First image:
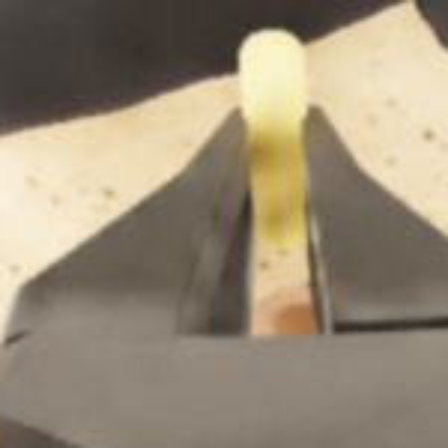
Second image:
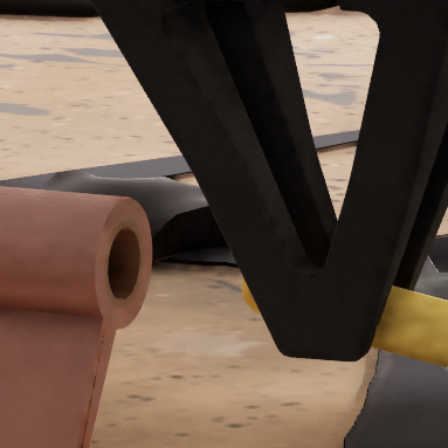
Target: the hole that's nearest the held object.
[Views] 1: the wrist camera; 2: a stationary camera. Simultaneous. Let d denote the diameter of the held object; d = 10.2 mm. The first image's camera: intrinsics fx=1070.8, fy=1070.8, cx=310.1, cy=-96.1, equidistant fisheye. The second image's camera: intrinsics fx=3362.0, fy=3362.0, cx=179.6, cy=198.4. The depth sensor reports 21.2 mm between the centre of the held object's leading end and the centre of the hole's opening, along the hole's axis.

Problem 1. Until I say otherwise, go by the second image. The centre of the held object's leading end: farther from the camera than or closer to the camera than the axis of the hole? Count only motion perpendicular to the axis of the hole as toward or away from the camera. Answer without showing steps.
farther
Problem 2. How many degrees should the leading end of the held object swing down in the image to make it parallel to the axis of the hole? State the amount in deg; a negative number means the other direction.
9.1
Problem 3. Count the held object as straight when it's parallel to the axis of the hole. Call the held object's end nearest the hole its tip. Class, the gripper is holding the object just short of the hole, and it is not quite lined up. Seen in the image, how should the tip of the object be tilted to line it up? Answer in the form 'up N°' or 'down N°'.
down 9.1°
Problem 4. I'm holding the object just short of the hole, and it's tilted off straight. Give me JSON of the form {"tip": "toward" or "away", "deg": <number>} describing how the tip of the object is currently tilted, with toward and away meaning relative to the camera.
{"tip": "toward", "deg": 2.5}
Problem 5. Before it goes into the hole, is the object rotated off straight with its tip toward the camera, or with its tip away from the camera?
It's rotated with its tip toward the camera.
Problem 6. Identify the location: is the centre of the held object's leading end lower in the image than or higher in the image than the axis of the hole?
lower
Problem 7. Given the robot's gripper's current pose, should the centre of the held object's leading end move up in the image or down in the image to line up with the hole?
up
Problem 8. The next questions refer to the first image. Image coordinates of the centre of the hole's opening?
(301, 327)
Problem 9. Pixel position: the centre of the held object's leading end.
(282, 241)
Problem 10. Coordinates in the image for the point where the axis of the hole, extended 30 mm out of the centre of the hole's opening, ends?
(294, 208)
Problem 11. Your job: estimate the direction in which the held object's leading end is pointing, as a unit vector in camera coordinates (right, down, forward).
[0.04, 0.96, 0.27]
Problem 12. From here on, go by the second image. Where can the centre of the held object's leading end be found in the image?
(247, 279)
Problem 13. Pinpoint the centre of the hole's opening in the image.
(124, 263)
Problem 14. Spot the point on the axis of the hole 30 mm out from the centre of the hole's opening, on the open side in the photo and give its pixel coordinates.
(291, 279)
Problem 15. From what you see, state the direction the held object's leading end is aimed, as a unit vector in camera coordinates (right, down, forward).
[-0.90, -0.24, 0.38]
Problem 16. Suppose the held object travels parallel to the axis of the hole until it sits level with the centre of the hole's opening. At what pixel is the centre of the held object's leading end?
(130, 268)
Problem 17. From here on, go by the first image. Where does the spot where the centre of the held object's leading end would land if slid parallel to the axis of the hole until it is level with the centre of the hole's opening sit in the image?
(288, 322)
